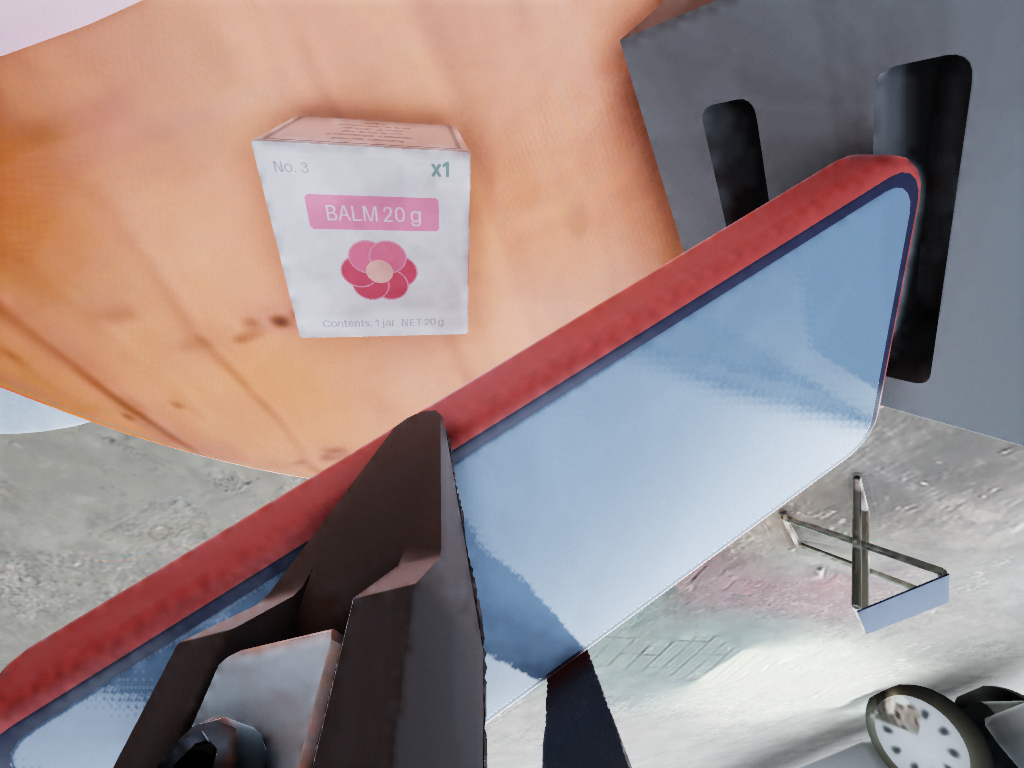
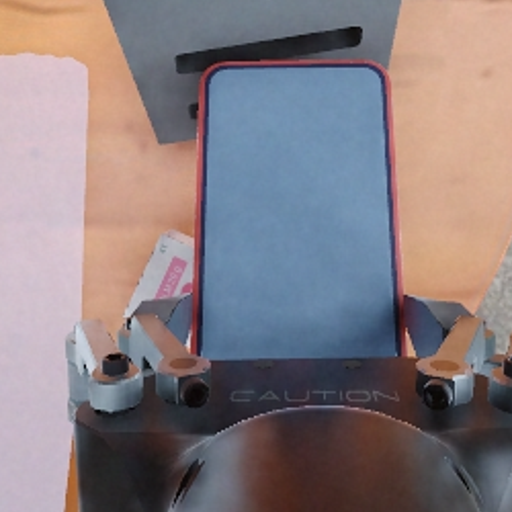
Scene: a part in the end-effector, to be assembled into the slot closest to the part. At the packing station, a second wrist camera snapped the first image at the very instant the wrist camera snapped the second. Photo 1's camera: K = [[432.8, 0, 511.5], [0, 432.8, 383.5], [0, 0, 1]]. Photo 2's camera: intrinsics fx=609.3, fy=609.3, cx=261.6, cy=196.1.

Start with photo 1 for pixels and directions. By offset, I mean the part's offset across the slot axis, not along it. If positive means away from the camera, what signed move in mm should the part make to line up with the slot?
-9.8 mm
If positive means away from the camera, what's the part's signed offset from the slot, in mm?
+9.8 mm
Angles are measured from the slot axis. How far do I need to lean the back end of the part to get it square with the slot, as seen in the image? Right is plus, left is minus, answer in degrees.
14°
